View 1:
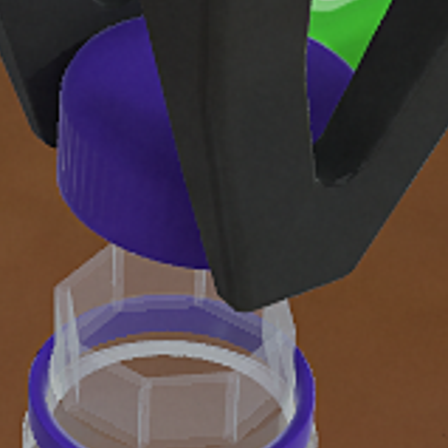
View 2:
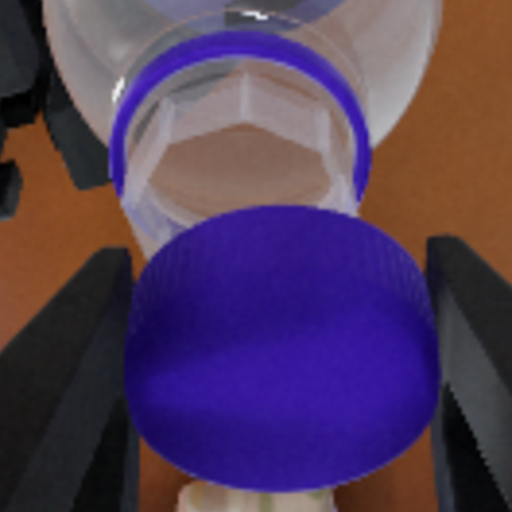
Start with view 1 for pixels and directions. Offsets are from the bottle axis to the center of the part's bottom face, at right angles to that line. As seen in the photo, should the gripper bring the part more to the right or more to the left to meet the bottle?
It should bring it more to the left.

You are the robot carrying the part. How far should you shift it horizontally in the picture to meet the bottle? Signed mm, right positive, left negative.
-2 mm

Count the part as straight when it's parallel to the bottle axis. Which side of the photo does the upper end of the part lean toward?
The right.

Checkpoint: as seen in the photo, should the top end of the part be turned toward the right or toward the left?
left

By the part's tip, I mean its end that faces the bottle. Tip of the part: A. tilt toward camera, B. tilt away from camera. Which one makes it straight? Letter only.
B

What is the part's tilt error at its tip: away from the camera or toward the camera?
The tip is off by 3° toward the camera.

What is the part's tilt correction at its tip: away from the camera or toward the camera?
The tip needs 3° away from the camera.

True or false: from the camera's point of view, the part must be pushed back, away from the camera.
False

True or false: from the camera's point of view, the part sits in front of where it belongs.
False

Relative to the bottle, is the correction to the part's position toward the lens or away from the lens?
Toward the lens
